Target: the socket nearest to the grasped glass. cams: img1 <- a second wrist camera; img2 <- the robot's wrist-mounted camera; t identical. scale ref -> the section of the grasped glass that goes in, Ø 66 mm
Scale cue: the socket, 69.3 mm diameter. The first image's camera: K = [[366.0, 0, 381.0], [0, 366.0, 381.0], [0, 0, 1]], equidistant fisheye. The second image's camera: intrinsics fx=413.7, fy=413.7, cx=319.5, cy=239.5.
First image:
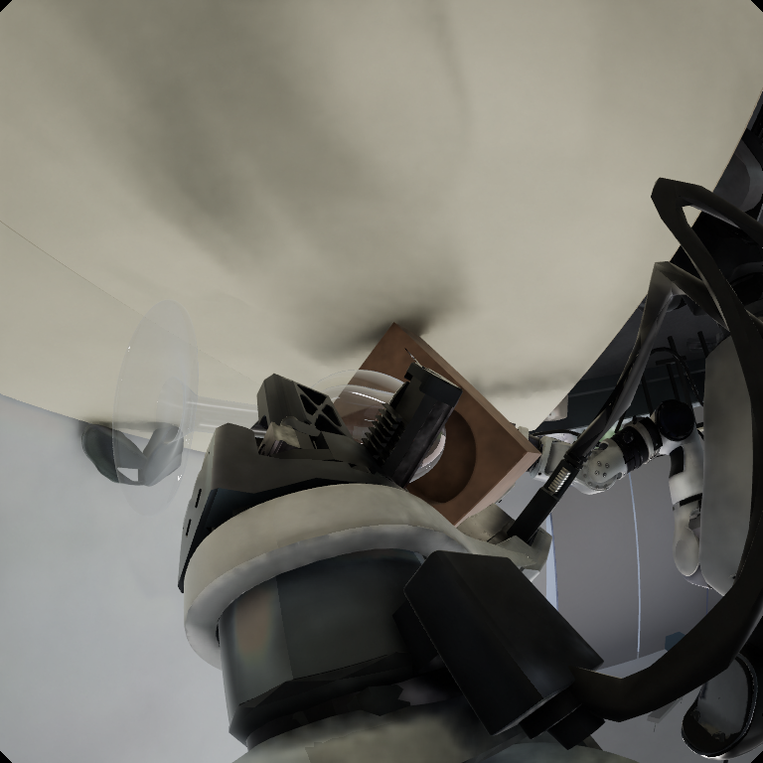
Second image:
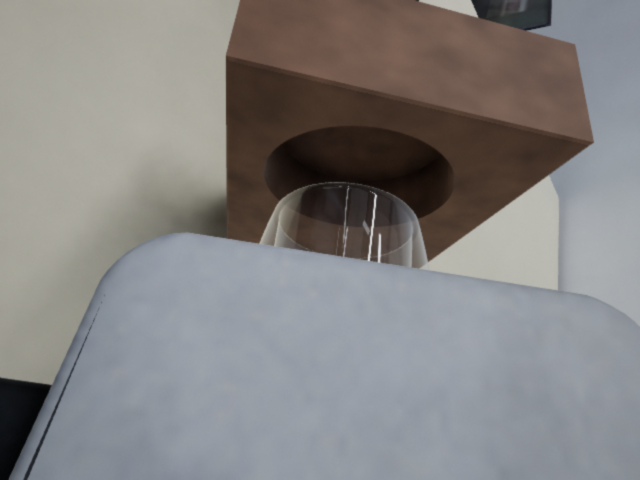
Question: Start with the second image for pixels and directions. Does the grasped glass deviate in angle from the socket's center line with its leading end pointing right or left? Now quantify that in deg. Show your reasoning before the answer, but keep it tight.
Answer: Leading end at (345, 225)
10 mm back along its center line: (342, 247)
If it were straight, that would be at (343, 248)
The difference has a component of 0.3 px left
At about 2.55 px/mm, that's 0.3 / 2.55 = 0.1 mm
Its tail end leans asin(0.1 / 10) = 1° that way, so its leading end points right
Final answer: 1° right
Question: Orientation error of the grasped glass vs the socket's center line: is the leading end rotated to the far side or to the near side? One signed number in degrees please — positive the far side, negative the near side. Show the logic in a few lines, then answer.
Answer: If it were straight, the grasped glass would be seen about 65° from end-on
It's seen about 58° from end-on
Its tail end leans 65 - 58 = 7° to the near side, so its leading end points to the far side
Final answer: 7
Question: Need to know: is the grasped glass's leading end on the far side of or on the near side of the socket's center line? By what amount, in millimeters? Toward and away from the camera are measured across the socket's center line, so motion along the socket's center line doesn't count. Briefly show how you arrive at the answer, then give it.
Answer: The second image: leading end at (345, 225), socket at (356, 186)
The first image: leading end at (406, 436), socket at (428, 454)
Let g be the gap along the axis, d the offset away from the second image's camera, and s the offset to the right in the second image
s ≈ -3.3 mm
In the second image it looks 15.9 mm out along the axis: 0.86 g + 0.51 d + 0.01 s = 15.9
In the first image it looks -10.9 mm across the axis (down is positive): -0.46 d + 0.89 s = -10.9
Solving: g = 8.3 mm, d = 17.3 mm
Final answer: 17.3 mm to the far side
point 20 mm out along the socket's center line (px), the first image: (412, 452)
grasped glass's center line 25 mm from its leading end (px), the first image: (387, 434)
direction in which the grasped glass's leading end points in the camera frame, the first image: [0.53, 0.17, 0.83]
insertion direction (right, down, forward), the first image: [0.61, 0.21, 0.76]
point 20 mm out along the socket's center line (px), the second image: (353, 235)
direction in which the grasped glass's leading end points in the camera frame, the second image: [0.12, -0.86, 0.49]
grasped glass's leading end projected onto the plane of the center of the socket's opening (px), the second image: (346, 207)
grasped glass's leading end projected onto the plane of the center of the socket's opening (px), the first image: (413, 437)
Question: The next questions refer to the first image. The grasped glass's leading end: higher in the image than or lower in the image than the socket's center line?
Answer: higher
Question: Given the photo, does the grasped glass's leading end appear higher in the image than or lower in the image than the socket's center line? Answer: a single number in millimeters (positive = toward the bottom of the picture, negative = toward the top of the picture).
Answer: -10.3
